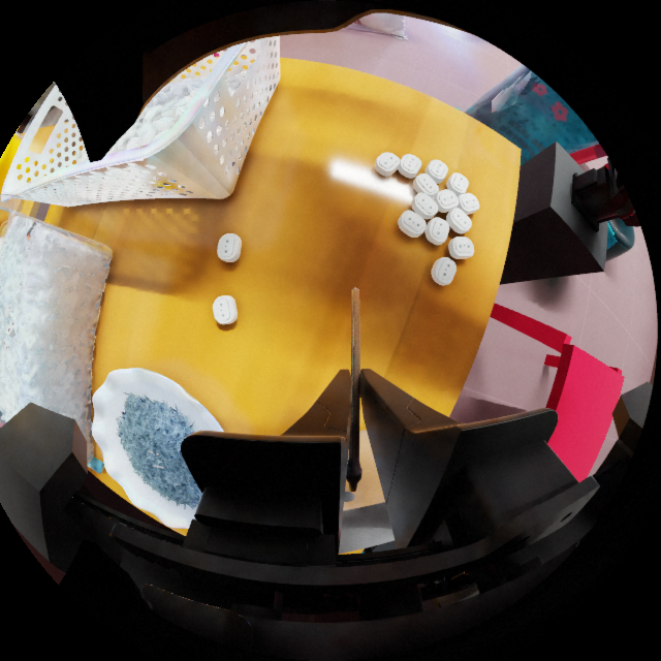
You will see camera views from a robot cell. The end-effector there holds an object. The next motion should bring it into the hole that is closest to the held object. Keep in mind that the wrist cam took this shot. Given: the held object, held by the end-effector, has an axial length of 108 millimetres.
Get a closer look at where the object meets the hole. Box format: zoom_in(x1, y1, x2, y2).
zoom_in(310, 430, 420, 540)
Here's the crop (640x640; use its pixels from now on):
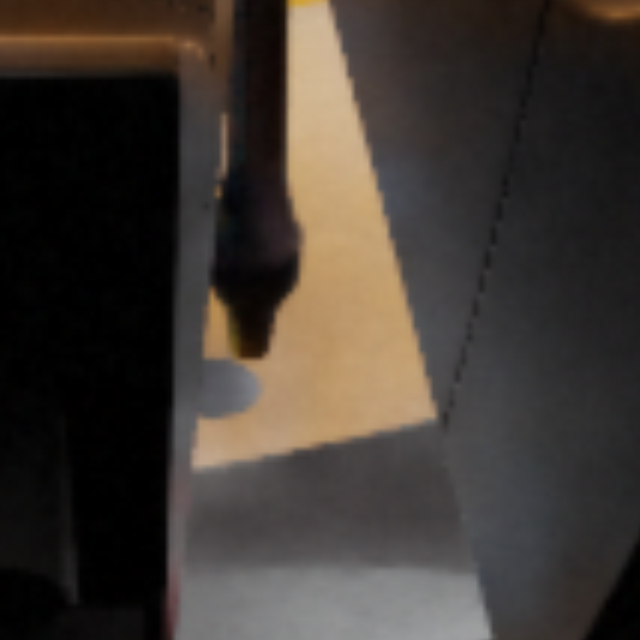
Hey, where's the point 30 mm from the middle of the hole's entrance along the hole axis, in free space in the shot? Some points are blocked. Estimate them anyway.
(220, 134)
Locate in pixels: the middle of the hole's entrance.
(211, 387)
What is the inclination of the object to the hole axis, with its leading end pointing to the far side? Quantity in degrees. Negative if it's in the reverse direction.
8
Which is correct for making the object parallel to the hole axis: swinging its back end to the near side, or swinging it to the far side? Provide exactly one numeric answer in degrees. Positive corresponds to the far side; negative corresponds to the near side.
8
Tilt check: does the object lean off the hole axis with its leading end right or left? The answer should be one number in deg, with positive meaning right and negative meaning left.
1
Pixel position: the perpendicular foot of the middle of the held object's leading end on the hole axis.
(212, 366)
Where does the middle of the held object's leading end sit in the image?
(249, 346)
